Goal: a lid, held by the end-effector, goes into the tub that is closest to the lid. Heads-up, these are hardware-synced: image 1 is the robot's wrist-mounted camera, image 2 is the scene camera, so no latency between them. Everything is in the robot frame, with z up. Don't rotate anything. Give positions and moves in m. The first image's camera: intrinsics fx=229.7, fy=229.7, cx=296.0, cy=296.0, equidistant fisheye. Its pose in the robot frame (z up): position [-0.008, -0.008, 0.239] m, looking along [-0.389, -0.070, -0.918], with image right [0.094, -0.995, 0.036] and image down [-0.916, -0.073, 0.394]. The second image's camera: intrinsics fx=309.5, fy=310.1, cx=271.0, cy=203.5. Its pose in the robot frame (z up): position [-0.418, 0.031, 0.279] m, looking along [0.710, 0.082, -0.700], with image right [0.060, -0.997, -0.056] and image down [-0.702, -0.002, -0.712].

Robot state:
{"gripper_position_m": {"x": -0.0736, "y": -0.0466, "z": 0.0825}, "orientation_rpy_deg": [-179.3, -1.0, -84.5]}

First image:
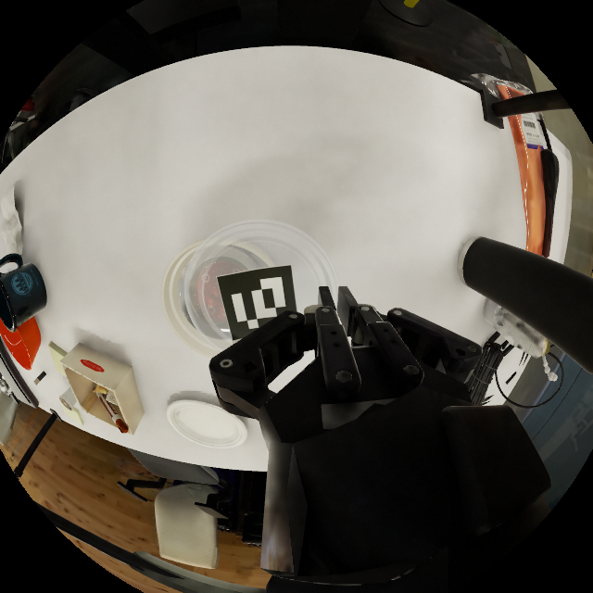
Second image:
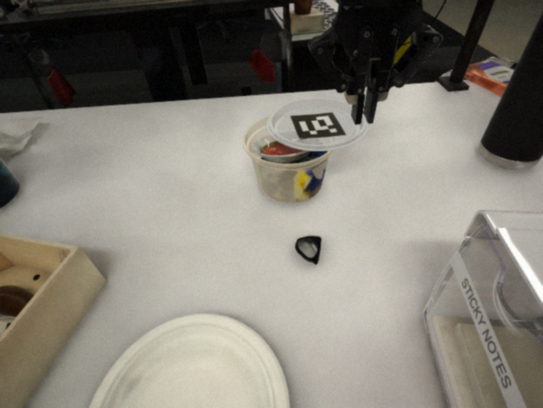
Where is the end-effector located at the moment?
{"x": -0.0736, "y": -0.0466, "z": 0.0825}
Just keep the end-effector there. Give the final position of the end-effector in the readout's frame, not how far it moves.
{"x": -0.0736, "y": -0.0466, "z": 0.0825}
